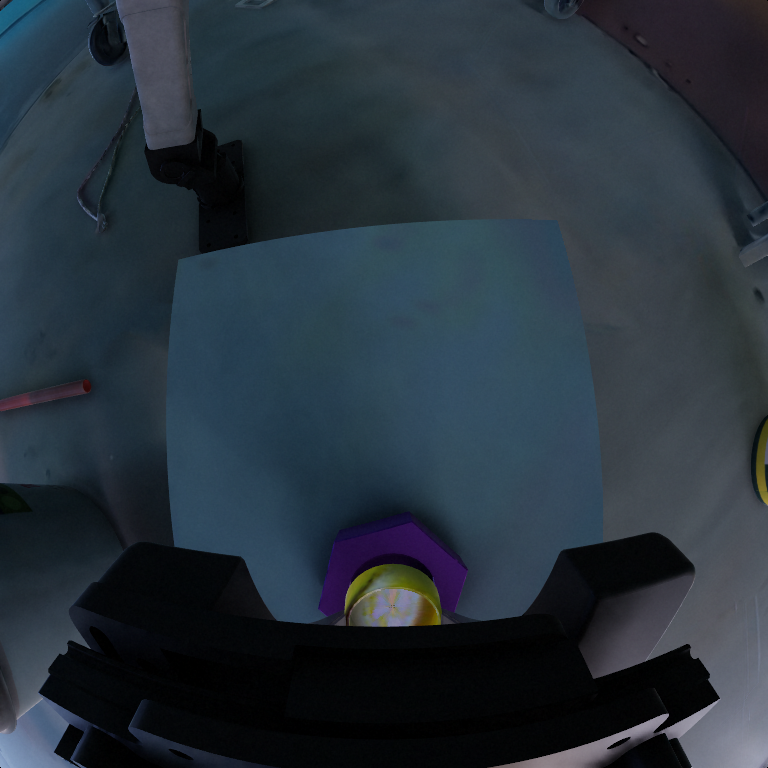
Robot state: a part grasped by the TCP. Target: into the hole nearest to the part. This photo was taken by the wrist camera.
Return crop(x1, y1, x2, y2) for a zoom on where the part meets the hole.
crop(320, 510, 480, 670)
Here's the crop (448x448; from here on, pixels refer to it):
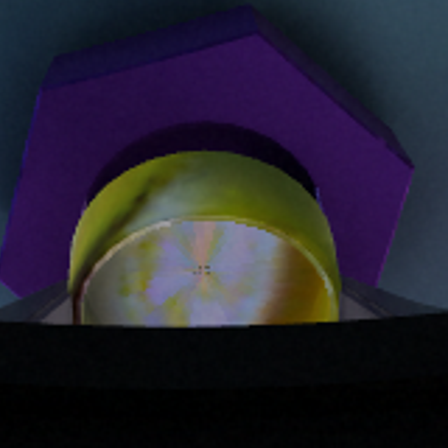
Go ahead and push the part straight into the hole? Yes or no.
No. Swing the part's rear end 4° toward the camera, pivoting on its leading end. Shift the part 3.2 mm away from the camera. Then guide it straight in.
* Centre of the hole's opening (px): (202,231)
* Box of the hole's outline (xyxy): [81, 121, 323, 332]
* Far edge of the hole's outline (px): (207,333)
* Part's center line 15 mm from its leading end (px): (205,314)
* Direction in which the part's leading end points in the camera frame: [-0.01, 0.06, 1.00]
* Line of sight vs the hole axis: 24°
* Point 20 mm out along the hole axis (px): (205,284)
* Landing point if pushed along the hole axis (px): (200,215)
